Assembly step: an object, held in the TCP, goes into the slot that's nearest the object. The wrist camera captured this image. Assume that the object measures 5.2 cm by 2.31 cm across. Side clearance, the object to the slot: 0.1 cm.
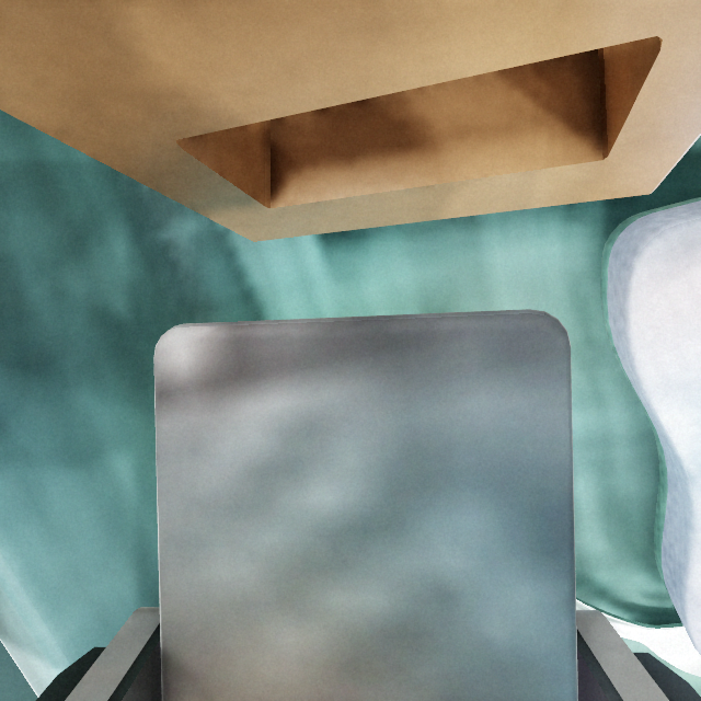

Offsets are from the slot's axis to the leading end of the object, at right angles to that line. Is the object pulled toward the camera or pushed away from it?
pushed
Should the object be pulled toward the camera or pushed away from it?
pulled
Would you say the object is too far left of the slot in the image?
Yes
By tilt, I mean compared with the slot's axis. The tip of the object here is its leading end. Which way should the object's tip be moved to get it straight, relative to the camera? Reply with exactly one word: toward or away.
away
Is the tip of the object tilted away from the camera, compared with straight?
No
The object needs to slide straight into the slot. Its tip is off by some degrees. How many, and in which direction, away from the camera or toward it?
3 degrees, toward the camera.
